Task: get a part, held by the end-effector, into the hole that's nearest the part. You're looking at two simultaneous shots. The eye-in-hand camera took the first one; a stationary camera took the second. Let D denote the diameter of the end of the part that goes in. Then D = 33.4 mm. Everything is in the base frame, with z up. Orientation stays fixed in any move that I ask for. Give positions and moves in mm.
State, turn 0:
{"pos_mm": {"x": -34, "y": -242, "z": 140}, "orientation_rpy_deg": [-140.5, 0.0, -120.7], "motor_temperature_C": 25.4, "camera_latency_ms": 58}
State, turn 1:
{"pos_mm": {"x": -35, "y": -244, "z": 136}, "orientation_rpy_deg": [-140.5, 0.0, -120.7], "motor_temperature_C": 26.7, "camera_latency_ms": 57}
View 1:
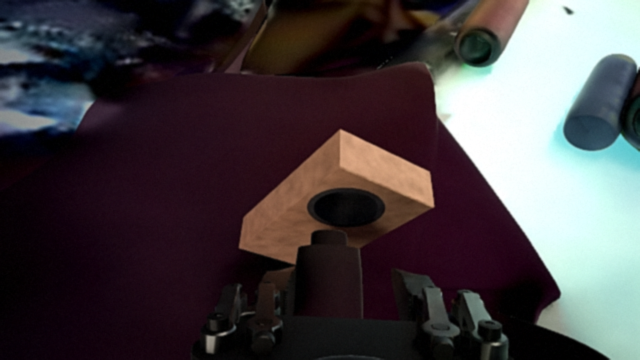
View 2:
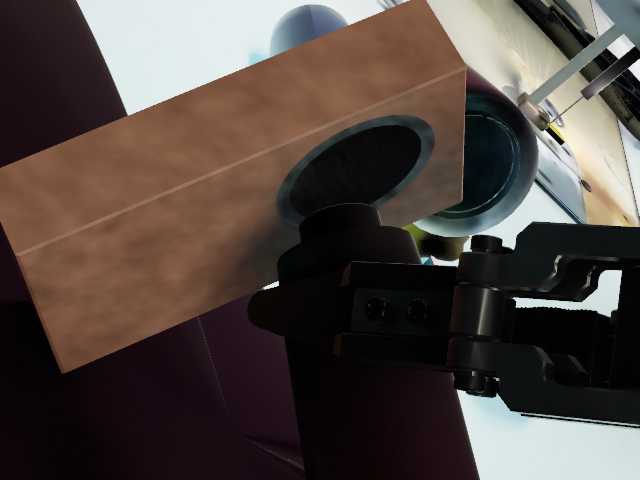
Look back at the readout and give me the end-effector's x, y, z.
{"x": -35, "y": -244, "z": 136}

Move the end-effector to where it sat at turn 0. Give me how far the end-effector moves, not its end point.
{"x": 1, "y": 2, "z": 4}
